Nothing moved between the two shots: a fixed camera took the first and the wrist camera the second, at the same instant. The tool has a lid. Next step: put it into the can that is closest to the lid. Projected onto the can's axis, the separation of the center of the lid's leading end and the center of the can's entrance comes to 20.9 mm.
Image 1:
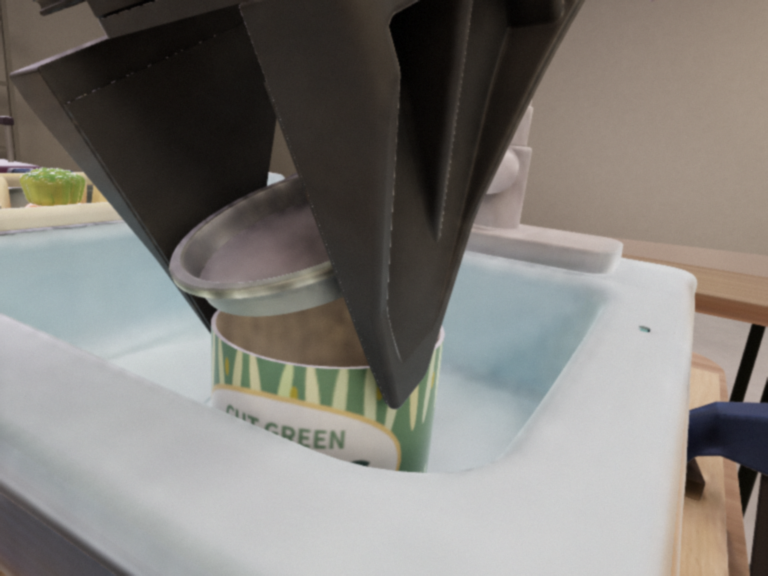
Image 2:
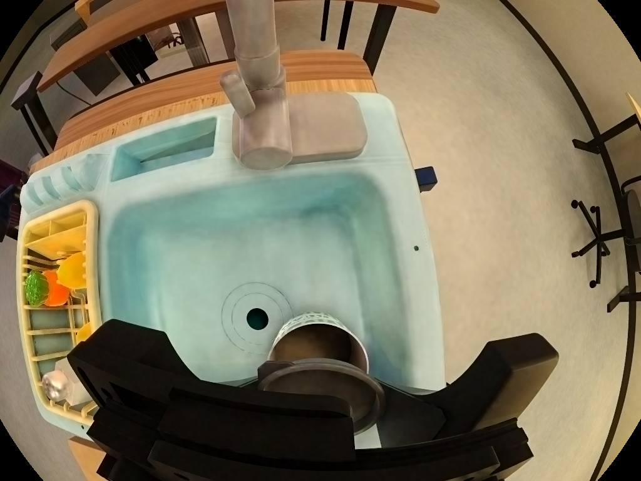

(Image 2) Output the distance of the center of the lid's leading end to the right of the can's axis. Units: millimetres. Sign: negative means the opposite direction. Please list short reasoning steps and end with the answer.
Leading end at (320, 396), can at (318, 371)
Gap along the axis ≈ 20.9 mm
Pushed straight in, it lands at (317, 382)
Its miss has a component of 2.5 px left
Scale that way ≈ 1.68 px/mm
Offset = 2.5 / 1.68 = 1.5 mm
Answer: -1.5

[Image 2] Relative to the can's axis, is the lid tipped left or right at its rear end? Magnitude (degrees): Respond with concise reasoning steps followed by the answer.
Leading end at (320, 396)
10 mm back along its center line: (319, 411)
If it were straight, that would be at (321, 405)
The difference has a component of 3.5 px left
At about 2.06 px/mm, that's 3.5 / 2.06 = 1.7 mm
Its rear end leans asin(1.7 / 10) = 10° that way, so its leading end points right
Answer: left, 10 degrees

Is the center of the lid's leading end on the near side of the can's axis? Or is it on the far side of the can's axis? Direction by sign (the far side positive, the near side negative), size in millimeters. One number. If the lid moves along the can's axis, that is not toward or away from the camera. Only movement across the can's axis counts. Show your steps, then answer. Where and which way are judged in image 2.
Image 2: leading end at (320, 396), can at (318, 371)
Image 1: leading end at (314, 247), can at (330, 320)
Let g be the gap along the axis, d the offset away from image 2's camera, and s the offset to the right in image 2
s ≈ -1.5 mm
In image 2 it looks 14.1 mm out along the axis: 0.34 g + 0.94 d + 0.01 s = 14.1
In image 1 it looks 17.9 mm out along the axis: 0.94 g - 0.28 d - 0.18 s = 17.9
Solving: g = 21.0 mm, d = 7.4 mm
Answer: 7.4

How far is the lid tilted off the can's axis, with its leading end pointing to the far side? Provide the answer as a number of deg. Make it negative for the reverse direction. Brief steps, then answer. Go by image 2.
If it were straight, the lid would be seen about 26° from end-on
It's seen about 50° from end-on
Its rear end leans 50 - 26 = 24° to the far side, so its leading end points to the near side
Answer: -24
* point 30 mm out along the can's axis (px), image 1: (337, 209)
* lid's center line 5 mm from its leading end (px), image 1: (307, 230)
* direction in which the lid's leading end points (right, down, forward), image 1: [0.26, 0.83, 0.50]
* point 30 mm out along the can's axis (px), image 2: (322, 391)
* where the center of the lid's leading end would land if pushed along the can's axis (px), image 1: (310, 326)
